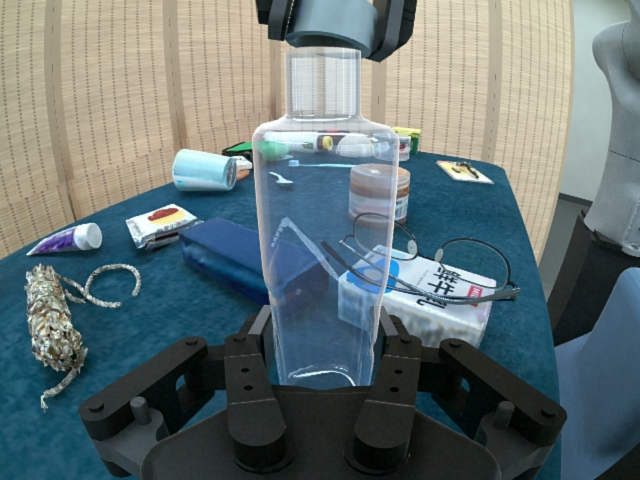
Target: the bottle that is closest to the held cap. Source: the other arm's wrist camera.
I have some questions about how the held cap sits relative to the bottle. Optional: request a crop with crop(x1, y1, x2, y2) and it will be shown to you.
crop(260, 0, 400, 140)
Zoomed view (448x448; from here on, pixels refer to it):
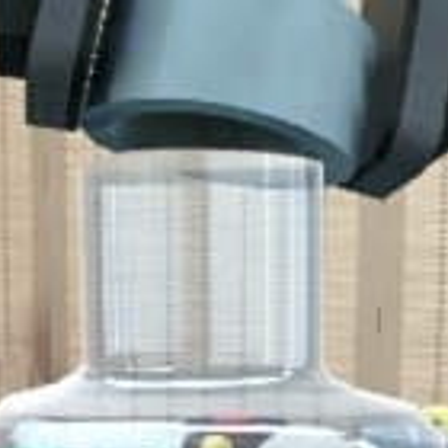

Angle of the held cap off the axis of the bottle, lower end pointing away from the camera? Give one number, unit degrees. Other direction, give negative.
-7

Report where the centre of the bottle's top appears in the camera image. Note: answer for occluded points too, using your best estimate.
[196, 168]

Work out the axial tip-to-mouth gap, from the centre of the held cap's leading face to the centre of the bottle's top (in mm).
5 mm

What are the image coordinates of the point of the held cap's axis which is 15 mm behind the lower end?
[239, 43]

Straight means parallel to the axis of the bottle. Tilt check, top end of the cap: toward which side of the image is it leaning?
Right

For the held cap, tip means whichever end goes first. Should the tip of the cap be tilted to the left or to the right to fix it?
The tip should be tilted to the right.

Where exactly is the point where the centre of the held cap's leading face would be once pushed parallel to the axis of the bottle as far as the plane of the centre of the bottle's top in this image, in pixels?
[216, 185]

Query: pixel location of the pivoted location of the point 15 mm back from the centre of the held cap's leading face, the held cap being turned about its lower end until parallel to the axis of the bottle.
[215, 36]

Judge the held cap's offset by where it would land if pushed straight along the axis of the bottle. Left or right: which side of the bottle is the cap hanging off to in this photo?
right

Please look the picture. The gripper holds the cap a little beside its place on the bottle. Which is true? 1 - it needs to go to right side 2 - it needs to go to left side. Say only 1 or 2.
2

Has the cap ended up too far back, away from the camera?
Yes

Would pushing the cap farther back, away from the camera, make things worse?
Yes

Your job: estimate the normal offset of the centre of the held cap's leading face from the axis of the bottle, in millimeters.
15 mm
